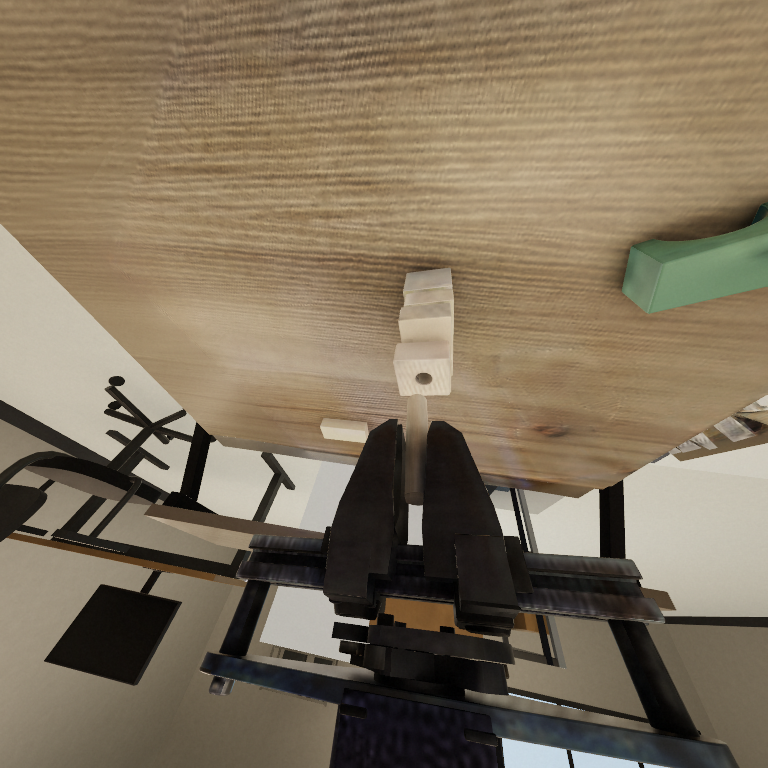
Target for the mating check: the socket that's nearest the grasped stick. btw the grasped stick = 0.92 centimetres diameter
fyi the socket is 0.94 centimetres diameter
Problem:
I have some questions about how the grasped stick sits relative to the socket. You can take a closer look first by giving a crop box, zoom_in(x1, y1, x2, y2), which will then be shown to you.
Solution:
zoom_in(310, 320, 480, 490)
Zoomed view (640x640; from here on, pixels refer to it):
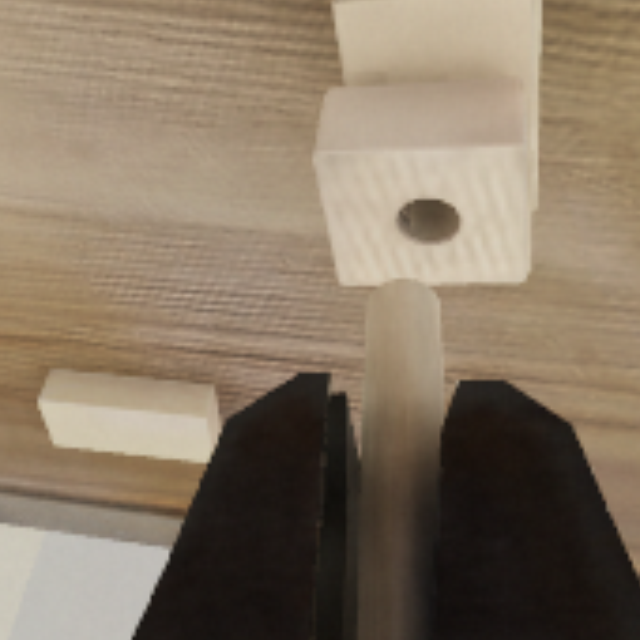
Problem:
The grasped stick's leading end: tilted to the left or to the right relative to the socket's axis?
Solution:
left
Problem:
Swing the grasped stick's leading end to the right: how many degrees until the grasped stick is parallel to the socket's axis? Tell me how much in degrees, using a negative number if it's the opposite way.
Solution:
+2.7
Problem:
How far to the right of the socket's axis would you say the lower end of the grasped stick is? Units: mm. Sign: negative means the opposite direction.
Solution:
-2.7
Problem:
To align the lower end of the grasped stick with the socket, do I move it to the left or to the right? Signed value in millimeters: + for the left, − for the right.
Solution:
-2.7
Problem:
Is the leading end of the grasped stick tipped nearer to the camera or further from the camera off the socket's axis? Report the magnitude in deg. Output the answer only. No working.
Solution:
further, 7.1°
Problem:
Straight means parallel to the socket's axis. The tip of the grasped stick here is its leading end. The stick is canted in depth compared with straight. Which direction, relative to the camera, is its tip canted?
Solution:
Away from the camera
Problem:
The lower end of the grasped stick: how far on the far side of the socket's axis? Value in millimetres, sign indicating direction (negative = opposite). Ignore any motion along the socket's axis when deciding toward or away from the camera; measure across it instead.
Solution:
-8.6
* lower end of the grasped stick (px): [403, 304]
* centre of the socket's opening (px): [428, 223]
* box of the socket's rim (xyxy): [396, 200, 460, 245]
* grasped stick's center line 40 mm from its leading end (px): [402, 593]
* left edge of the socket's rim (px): [396, 221]
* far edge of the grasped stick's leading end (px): [402, 329]
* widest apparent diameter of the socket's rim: 64 px
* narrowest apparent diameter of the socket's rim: 45 px
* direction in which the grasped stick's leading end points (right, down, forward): [0.11, -0.63, 0.77]
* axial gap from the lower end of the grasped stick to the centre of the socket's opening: 23.6 mm
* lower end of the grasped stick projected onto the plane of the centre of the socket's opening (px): [412, 180]
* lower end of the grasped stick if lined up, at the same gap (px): [421, 346]
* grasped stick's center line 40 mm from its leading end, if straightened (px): [381, 615]
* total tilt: 7.6°
